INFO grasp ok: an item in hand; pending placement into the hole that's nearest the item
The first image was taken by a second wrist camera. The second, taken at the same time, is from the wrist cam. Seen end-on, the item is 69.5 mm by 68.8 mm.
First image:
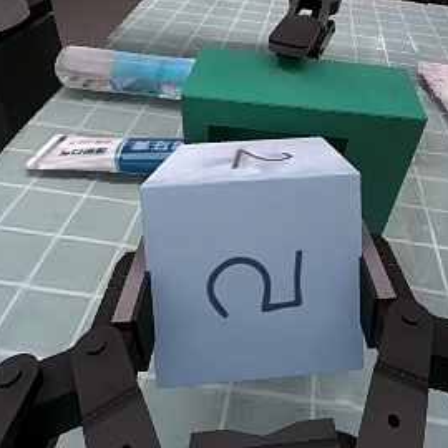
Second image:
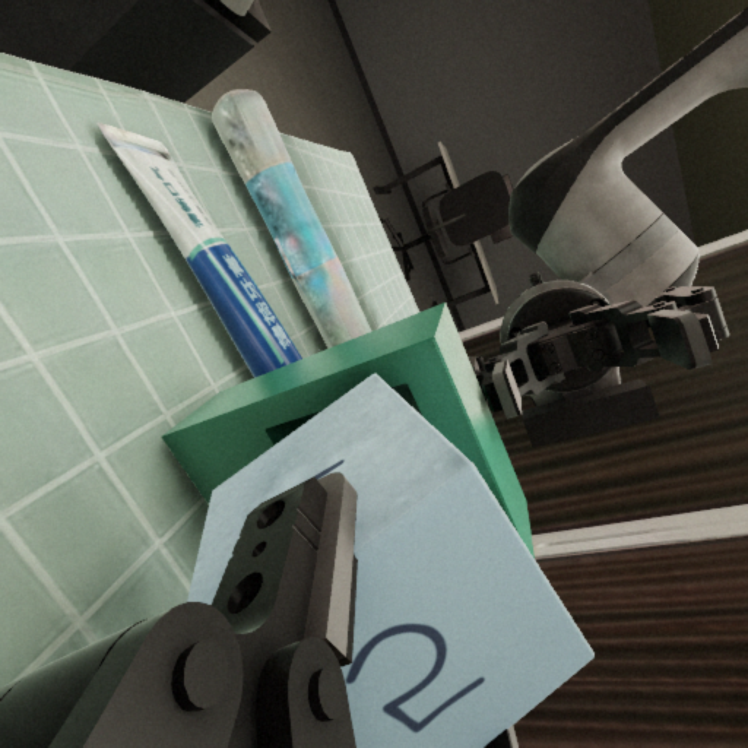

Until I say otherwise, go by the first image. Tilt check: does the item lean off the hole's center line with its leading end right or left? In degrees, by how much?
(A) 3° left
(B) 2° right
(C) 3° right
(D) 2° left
A
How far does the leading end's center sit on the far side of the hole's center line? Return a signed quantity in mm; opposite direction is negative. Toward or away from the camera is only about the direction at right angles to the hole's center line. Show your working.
The first image: leading end at (255, 208), hole at (272, 180)
The second image: leading end at (349, 496), hole at (366, 475)
Let g be the gap along the axis, d the offset away from the first image's camera, and s the offset to the right in the first image
s ≈ -7.6 mm
In the first image it looks 14.1 mm out along the axis: 0.72 g + 0.7 d + 0.02 s = 14.1
In the second image it looks -2.9 mm across the axis (right is positive): -0.72 d + 0.69 s = -2.9
Solving: g = 23.0 mm, d = -3.3 mm
Final answer: -3.3
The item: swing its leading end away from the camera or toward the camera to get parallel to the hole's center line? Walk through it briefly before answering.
If it were straight, the item would be seen about 50° from end-on
It's seen about 20° from end-on
Its back end leans 50 - 20 = 30° toward the camera, so its leading end points away from the camera
Final answer: Toward
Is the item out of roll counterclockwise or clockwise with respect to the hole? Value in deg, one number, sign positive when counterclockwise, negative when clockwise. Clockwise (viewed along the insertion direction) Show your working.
Across its leading end, its midline runs from (185, 212) to (324, 203)
Matched to the hole, that would run from (185, 204) to (324, 212)
So it's rolled about 7° counterclockwise
Final answer: 7
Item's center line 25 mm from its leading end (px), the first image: (256, 227)
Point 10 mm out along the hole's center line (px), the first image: (271, 194)
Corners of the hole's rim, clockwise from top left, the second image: (264, 429), (406, 382), (472, 523), (335, 546)
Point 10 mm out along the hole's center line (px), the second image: (360, 490)
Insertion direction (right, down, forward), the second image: [0.24, -0.41, 0.88]
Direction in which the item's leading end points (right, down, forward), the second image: [-0.26, -0.25, 0.93]
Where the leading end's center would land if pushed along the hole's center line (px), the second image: (365, 460)
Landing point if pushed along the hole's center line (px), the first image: (259, 175)
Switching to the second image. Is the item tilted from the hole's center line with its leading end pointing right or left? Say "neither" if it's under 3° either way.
Left
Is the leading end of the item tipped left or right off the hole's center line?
Left
